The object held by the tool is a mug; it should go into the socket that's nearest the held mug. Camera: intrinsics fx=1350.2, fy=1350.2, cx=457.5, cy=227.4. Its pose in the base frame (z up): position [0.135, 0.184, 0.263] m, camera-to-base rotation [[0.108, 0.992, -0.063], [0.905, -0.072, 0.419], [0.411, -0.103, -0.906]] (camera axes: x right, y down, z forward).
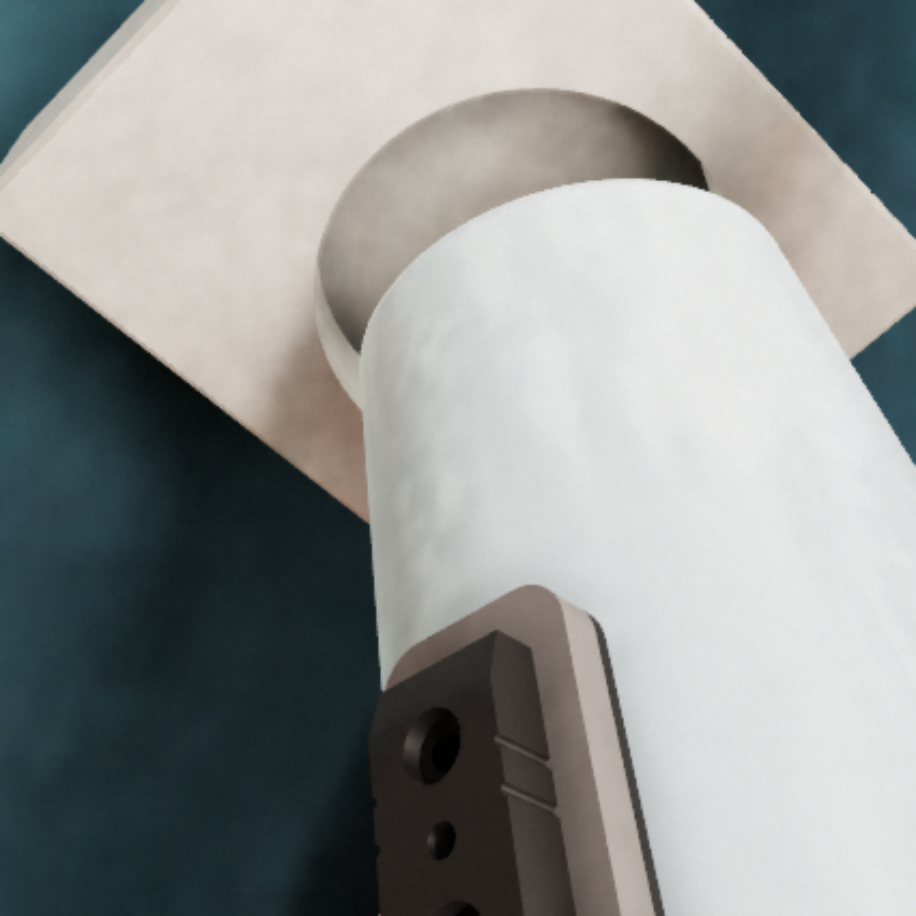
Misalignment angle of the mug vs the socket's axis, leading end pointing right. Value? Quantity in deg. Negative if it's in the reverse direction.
-1
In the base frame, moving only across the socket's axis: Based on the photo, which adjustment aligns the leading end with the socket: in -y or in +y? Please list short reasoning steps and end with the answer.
Move right ≈ -4.9 mm, along [-0.16, 0.87, 0.47]
Move away from the camera ≈ -0.1 mm, along [0.87, 0.34, -0.35]
y: -4.9 × 0.87 + -0.1 × 0.34 = -4.3 mm
Final answer: -y
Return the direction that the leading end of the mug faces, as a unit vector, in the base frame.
[-0.77, 0.17, -0.62]
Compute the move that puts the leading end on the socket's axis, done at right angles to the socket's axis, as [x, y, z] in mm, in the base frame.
[0.6, -4.3, -2.2]
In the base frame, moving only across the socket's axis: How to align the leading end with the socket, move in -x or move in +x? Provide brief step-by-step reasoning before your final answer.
Move right ≈ -4.9 mm, along [-0.16, 0.87, 0.47]
Move away from the camera ≈ -0.1 mm, along [0.87, 0.34, -0.35]
x: -4.9 × -0.16 + -0.1 × 0.87 = 0.7 mm
Final answer: +x
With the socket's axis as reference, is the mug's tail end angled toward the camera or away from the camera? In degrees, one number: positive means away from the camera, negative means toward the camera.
24
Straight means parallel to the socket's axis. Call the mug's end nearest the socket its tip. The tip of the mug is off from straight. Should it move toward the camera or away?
away
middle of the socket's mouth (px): (528, 293)
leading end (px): (572, 327)
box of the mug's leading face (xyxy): [360, 172, 778, 453]
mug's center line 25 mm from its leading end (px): (618, 471)
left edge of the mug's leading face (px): (367, 387)
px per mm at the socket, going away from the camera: 5.8
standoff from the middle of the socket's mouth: 14.1 mm
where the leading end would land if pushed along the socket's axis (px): (559, 285)
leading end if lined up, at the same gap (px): (539, 335)
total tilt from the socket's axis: 24°
